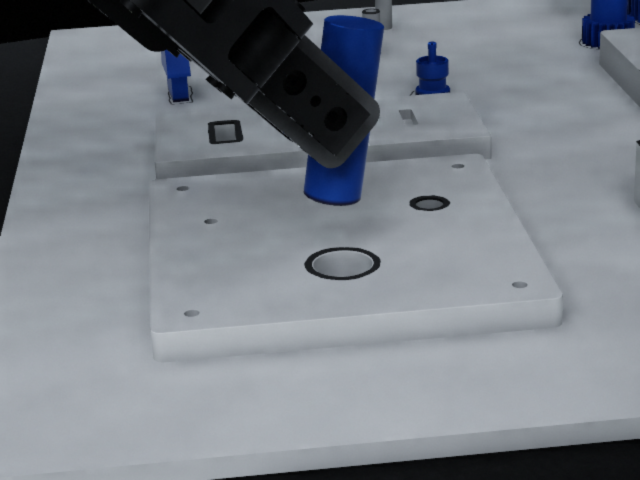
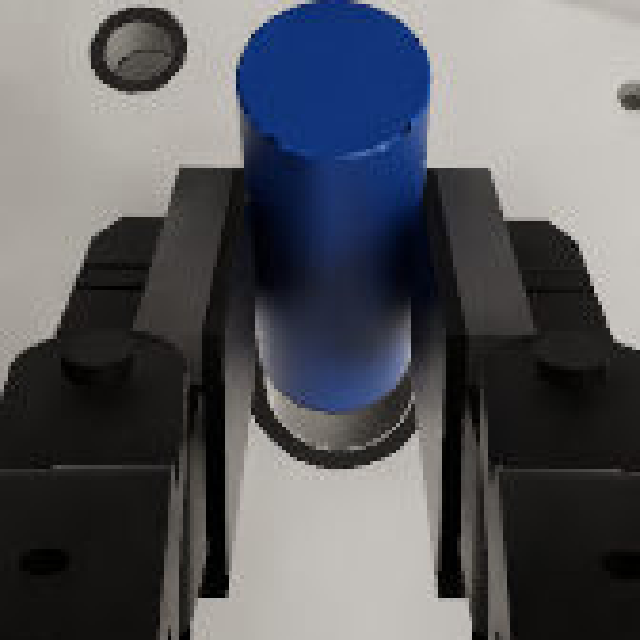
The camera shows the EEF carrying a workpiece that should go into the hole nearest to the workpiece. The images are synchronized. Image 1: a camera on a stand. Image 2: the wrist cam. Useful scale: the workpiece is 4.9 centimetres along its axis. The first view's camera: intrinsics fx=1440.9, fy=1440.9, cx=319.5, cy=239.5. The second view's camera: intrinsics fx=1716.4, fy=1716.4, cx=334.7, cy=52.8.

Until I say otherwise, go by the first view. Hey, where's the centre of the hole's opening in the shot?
x=342, y=263

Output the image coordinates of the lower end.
x=331, y=196

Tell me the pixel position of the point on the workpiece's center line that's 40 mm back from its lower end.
x=350, y=55

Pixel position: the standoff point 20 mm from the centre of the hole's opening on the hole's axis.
x=339, y=197

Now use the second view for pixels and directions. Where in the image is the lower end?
x=335, y=344

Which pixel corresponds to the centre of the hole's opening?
x=340, y=376

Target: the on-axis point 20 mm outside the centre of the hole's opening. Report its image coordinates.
x=338, y=326

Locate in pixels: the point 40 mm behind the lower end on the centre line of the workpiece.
x=334, y=135

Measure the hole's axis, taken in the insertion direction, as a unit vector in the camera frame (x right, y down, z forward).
[0.01, 0.43, 0.90]

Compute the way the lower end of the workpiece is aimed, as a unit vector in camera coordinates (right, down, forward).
[0.00, 0.58, 0.81]

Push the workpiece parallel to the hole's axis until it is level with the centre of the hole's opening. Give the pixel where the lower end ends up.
x=337, y=395

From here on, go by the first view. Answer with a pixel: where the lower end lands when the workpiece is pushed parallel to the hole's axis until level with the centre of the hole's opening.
x=335, y=264

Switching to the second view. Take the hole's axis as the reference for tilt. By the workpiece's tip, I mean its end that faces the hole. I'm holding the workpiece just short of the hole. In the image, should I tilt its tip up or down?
Up

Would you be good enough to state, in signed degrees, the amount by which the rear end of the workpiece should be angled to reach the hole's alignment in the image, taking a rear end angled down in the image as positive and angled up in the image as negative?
+10.0°

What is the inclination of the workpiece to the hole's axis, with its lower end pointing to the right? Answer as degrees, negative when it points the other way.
-0.7

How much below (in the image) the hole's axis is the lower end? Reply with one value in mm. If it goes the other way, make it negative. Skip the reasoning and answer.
2

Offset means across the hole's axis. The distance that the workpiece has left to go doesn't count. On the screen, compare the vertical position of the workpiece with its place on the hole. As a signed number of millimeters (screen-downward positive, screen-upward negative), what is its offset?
+2 mm
